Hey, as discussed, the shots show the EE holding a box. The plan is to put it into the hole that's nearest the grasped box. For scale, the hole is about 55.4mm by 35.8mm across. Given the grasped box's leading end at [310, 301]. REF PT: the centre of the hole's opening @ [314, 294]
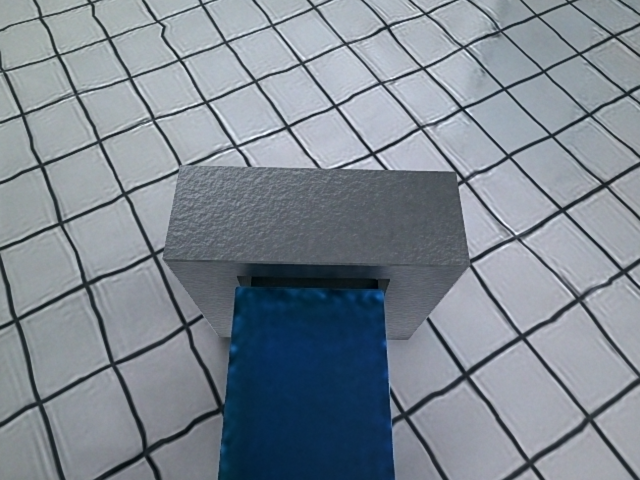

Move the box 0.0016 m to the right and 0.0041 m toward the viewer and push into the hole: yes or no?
Yes. It's already straight, so go ahead.
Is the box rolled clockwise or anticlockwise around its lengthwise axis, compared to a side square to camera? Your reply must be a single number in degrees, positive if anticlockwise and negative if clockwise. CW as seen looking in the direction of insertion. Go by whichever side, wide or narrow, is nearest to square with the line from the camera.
-1
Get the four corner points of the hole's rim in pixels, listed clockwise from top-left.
[236, 275], [394, 278], [379, 310], [248, 307]
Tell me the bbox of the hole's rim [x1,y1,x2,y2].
[236, 275, 394, 310]
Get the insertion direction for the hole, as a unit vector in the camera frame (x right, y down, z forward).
[0.01, -0.89, 0.45]
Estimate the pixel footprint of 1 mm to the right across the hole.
2.6
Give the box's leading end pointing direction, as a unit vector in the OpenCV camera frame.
[0.00, -0.90, 0.44]
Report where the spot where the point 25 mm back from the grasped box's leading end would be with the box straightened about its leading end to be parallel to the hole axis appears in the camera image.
[309, 366]
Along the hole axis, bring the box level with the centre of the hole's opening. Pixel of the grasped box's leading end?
[310, 298]
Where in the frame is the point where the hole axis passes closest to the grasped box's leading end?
[314, 297]
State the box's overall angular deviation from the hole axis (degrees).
1°
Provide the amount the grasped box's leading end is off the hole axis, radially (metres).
0.0044 m
